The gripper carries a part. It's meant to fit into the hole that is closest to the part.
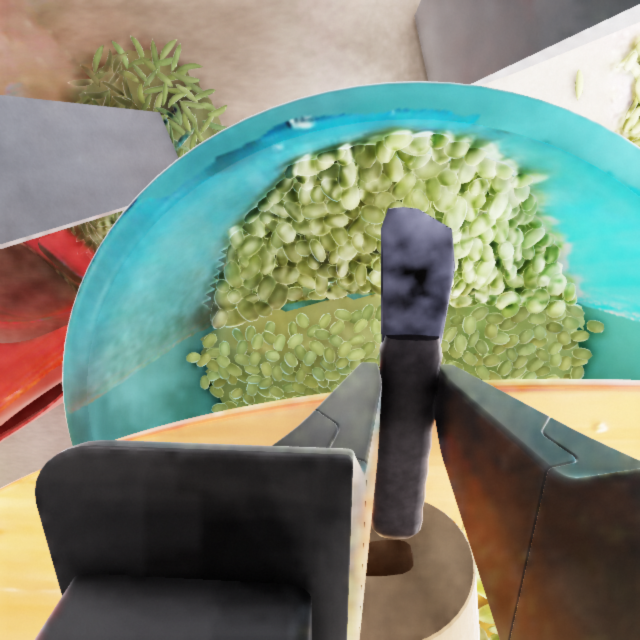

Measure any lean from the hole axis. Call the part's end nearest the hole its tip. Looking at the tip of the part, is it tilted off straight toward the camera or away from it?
Away
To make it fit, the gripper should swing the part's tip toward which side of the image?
Right
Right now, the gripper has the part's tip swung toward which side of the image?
Left
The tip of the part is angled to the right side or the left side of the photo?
It is angled to the left side.
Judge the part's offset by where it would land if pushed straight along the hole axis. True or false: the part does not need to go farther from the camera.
True
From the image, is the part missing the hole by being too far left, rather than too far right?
No
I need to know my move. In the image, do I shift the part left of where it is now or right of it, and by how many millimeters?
Left of it, 4.1 mm
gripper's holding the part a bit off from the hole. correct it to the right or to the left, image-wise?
to the left
